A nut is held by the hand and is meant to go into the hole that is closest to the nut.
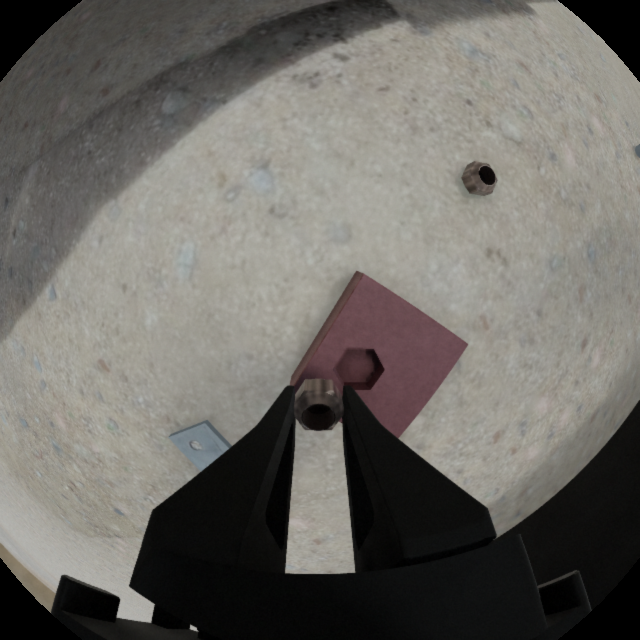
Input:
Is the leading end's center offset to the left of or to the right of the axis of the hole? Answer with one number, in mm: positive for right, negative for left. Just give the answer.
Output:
-20.8

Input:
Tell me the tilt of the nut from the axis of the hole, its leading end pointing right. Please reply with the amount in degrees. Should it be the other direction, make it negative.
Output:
-0.1

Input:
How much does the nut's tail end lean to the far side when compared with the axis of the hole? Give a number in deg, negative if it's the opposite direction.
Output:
1.2

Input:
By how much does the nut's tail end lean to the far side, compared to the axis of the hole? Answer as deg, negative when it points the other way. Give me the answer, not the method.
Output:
1.2
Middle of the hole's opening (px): (359, 369)
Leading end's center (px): (318, 397)
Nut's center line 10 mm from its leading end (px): (318, 410)
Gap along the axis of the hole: 23.8 mm
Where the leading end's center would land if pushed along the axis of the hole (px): (318, 374)
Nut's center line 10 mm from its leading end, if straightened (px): (318, 409)
